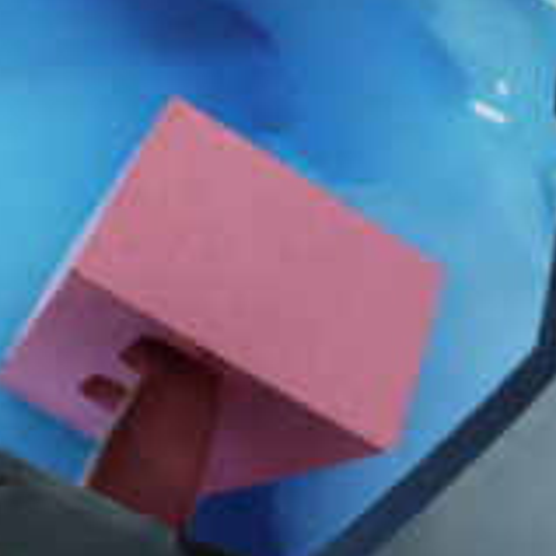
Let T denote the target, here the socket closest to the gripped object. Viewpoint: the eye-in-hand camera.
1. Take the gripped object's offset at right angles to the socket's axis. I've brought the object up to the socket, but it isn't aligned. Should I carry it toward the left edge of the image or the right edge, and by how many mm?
The left edge, 1.8 mm
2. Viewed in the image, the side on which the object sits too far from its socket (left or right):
Right
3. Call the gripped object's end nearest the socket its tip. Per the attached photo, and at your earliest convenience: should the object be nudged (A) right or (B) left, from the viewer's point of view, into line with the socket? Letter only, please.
B
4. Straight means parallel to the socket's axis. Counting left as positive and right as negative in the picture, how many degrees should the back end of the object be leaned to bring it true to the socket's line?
3°
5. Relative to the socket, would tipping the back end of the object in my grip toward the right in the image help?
No
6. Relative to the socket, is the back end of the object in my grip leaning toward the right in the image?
Yes
